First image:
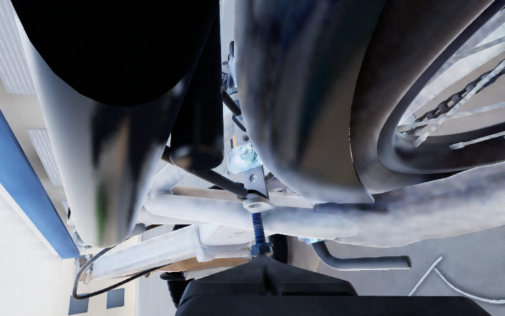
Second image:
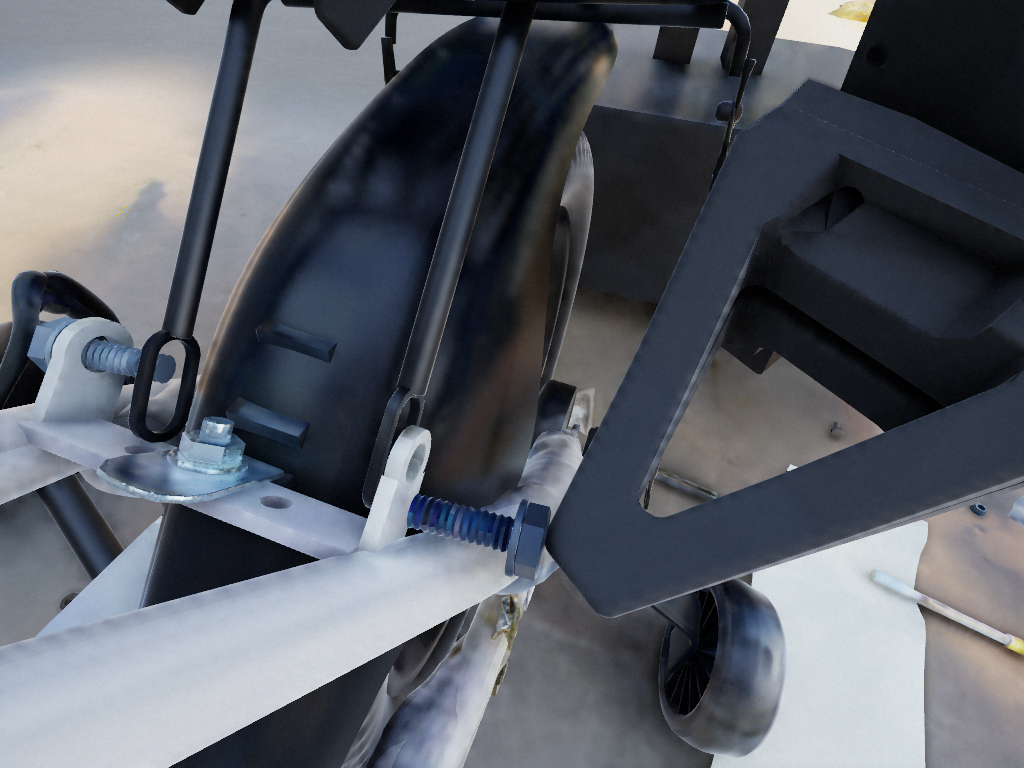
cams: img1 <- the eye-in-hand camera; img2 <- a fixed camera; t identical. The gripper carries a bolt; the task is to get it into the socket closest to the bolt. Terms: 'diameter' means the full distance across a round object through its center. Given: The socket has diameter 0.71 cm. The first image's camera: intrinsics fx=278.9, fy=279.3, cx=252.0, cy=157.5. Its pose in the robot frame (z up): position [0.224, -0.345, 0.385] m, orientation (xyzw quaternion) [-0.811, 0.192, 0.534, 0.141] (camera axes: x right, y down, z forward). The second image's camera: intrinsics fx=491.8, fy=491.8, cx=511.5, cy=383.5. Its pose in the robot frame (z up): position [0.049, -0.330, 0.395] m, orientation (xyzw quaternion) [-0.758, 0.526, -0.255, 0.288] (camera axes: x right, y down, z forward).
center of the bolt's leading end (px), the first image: (256, 214)
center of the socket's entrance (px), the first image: (255, 205)
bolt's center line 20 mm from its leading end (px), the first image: (262, 251)
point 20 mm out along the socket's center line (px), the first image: (261, 244)
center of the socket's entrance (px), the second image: (416, 463)
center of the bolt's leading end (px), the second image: (413, 510)
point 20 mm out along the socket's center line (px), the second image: (527, 499)
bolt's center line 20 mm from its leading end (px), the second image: (532, 540)
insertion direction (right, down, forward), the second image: [-0.95, -0.27, 0.18]
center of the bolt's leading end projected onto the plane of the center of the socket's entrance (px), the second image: (398, 505)
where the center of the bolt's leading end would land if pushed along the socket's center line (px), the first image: (255, 209)
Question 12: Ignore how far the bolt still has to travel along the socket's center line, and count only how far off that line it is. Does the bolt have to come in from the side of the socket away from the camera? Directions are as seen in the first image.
Yes
